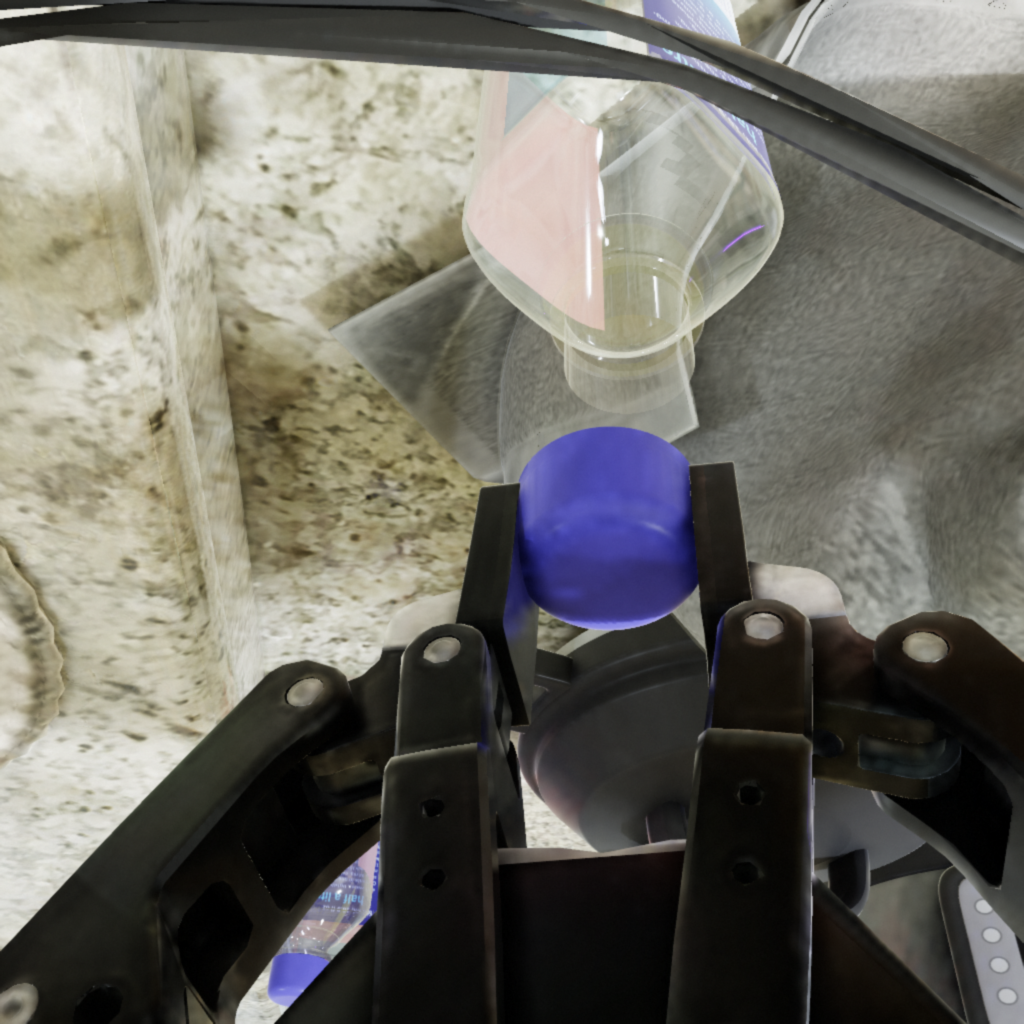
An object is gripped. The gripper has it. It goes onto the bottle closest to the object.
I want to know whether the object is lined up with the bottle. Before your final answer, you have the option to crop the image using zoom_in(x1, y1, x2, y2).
zoom_in(310, 170, 790, 650)
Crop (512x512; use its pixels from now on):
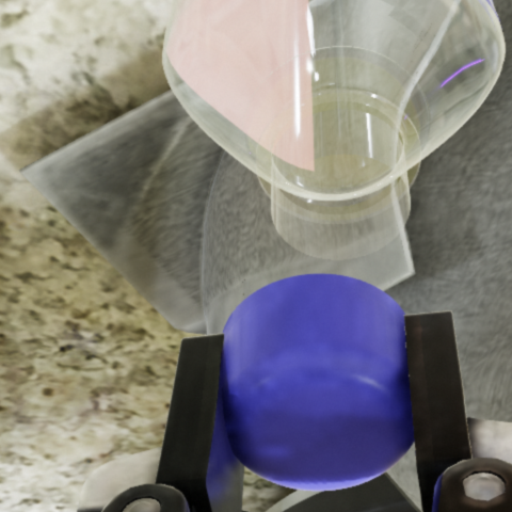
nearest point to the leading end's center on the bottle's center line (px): (347, 346)
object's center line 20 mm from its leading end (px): (321, 437)
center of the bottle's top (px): (340, 209)
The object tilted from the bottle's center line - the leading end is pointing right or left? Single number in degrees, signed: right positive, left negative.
-1
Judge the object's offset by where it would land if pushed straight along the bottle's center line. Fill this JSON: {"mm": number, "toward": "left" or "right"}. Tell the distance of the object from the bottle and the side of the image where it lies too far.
{"mm": 5.0, "toward": "left"}
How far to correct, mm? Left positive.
-5.0 mm
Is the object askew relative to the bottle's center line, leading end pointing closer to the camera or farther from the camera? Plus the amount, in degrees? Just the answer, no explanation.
farther, 5 degrees
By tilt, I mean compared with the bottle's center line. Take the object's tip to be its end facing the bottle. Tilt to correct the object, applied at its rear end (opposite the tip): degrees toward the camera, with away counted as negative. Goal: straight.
-5°
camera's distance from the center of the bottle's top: 20.0 cm
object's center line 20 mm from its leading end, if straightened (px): (318, 445)
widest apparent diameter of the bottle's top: 141 px
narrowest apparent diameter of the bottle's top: 105 px
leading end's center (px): (316, 346)
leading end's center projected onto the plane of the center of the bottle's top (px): (313, 210)
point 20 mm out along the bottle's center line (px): (344, 287)
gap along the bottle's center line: 33.7 mm
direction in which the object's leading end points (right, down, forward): [0.03, -0.69, 0.72]
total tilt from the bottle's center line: 6 degrees
